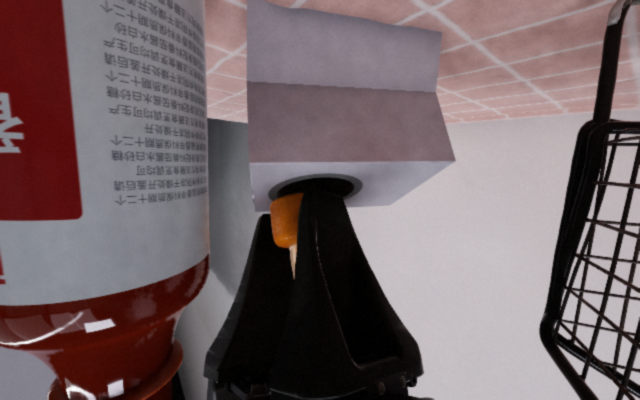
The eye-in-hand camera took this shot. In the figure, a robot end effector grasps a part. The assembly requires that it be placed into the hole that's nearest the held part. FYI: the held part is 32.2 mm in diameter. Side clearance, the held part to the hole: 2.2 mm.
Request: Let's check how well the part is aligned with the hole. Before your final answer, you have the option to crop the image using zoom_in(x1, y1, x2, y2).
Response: zoom_in(210, 100, 390, 280)
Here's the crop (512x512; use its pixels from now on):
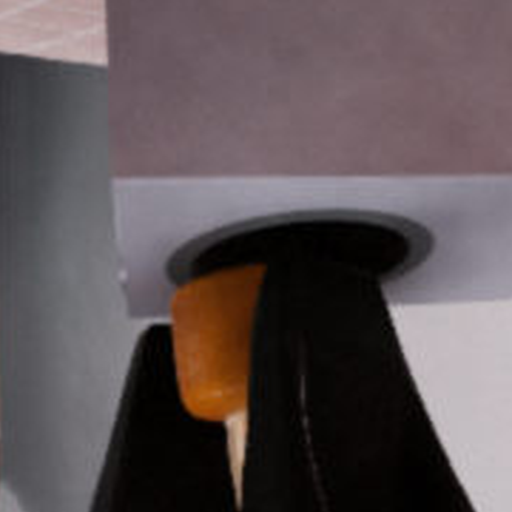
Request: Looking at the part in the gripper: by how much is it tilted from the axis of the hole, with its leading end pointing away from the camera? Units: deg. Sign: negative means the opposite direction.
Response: 0.9
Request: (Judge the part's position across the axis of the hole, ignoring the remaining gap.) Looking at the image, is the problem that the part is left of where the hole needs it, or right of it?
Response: It's left of it.
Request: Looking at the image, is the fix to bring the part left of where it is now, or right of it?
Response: The fix is to bring it right.
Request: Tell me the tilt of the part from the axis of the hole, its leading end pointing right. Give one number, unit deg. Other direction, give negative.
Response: -1.2
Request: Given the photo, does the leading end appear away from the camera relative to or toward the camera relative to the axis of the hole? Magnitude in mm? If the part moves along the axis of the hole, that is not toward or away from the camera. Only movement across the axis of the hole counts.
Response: 11.3 mm away
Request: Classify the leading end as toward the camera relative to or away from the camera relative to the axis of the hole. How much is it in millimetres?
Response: 11.3 mm away
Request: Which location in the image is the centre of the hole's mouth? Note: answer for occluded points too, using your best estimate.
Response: (301, 263)
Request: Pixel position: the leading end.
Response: (260, 293)
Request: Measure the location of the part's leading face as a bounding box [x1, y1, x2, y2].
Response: [169, 261, 348, 320]
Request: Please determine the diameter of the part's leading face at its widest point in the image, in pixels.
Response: 180
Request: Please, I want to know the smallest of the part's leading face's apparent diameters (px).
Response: 56
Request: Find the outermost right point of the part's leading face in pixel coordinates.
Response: (348, 283)
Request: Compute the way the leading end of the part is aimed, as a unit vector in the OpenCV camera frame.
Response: [-0.13, -0.94, 0.31]
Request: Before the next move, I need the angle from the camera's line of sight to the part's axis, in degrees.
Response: 71.9
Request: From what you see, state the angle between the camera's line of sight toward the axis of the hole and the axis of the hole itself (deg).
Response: 70.8
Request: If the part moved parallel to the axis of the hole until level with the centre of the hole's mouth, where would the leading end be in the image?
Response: (259, 288)
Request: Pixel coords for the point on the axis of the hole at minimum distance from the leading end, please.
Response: (301, 269)
